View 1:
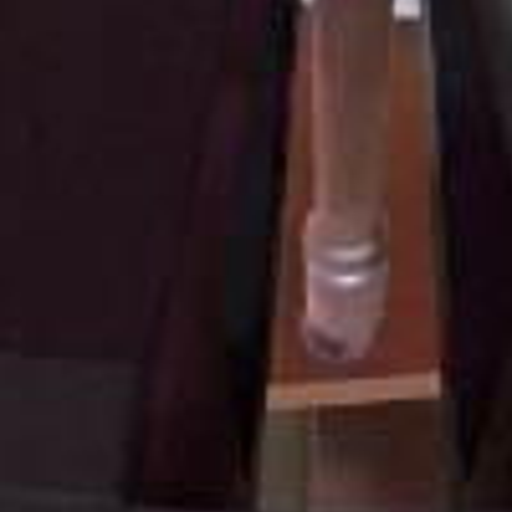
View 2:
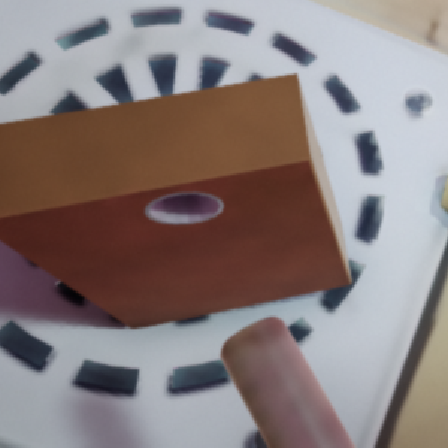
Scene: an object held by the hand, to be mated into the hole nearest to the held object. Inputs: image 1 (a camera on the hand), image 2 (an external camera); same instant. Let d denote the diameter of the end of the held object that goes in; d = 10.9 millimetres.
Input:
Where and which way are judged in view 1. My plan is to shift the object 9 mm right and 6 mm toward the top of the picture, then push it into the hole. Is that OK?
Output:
No. Swing the object's rear end 21° right, pivoting on its leading end. Then make that move, and slide it straight in.
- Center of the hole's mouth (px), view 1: (335,328)
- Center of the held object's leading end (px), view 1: (345,311)
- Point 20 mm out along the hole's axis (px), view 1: (383,292)
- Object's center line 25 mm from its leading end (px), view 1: (346,254)
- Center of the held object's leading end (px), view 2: (249,333)
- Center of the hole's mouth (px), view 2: (185,208)
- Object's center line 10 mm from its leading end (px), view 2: (279,387)
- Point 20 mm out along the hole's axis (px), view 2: (193,315)
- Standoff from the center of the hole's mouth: 26 mm
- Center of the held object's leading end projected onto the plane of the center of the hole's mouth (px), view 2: (233,187)
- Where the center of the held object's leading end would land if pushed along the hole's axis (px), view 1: (284,356)
